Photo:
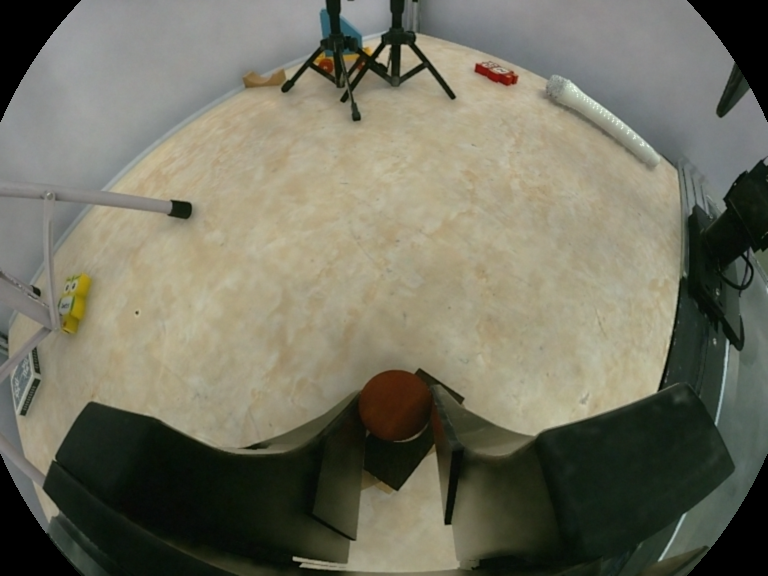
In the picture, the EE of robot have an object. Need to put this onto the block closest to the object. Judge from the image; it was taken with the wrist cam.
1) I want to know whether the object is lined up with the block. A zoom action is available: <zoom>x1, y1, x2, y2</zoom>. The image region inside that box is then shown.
<zoom>290, 280, 560, 550</zoom>
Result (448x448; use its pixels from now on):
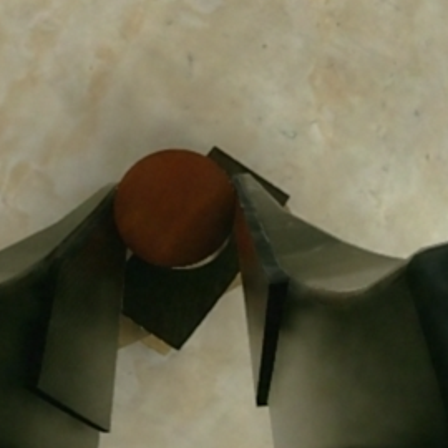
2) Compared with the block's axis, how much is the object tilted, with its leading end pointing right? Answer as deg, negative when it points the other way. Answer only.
7.2
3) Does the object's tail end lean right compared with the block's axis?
No
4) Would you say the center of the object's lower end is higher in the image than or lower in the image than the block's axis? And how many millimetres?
9.2 mm higher
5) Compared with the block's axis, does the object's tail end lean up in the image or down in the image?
Up
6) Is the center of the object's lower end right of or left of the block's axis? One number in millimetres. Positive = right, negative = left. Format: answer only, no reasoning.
-4.5
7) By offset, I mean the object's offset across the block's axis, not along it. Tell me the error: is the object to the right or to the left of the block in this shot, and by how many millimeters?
To the left, 4.5 millimeters
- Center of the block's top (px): (197, 249)
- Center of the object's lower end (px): (183, 220)
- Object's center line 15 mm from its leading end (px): (178, 214)
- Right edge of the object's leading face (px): (233, 217)
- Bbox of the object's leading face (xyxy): [134, 172, 233, 268]
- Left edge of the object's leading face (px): (133, 220)
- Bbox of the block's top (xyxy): [97, 143, 292, 353]
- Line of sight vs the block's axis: 5.2°
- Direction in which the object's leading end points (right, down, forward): [0.13, 0.52, 0.85]
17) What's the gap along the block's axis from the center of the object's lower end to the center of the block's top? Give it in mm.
Unclear when looking along the axis: about 0 to 13 mm. A side view would help.
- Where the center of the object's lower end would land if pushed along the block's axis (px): (182, 220)
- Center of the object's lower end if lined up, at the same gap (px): (198, 249)
